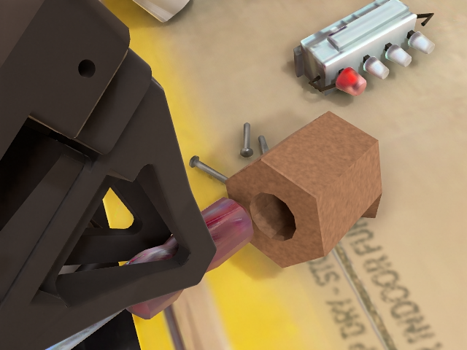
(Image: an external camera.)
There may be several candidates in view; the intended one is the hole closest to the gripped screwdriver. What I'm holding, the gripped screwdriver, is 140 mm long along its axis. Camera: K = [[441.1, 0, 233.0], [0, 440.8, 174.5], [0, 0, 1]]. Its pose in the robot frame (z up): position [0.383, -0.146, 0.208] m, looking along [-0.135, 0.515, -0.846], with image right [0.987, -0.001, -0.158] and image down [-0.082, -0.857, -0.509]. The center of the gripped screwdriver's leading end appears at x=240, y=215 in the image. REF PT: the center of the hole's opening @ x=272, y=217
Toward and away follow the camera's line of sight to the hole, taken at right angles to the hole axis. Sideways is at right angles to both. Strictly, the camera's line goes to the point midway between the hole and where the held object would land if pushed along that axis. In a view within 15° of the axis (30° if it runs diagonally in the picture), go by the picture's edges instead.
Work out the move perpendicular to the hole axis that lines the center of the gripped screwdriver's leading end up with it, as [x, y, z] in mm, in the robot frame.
[11.1, -5.7, 5.2]

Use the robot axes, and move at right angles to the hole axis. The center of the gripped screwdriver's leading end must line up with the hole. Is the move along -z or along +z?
+z

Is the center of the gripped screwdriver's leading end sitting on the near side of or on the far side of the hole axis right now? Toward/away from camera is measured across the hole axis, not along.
far side

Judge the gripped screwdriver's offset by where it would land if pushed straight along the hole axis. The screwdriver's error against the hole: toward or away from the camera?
Away

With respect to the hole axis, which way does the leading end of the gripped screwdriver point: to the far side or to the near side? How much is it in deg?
near side, 6°

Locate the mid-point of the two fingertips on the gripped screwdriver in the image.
x=185, y=252

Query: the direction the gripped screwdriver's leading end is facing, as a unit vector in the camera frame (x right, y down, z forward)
[0.69, -0.45, 0.56]

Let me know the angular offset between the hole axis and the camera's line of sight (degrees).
49°

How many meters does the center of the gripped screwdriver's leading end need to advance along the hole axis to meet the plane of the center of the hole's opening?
0.0028 m

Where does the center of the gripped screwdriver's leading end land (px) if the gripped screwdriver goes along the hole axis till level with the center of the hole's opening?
x=245, y=211

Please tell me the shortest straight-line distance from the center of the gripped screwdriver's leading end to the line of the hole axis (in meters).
0.0135 m
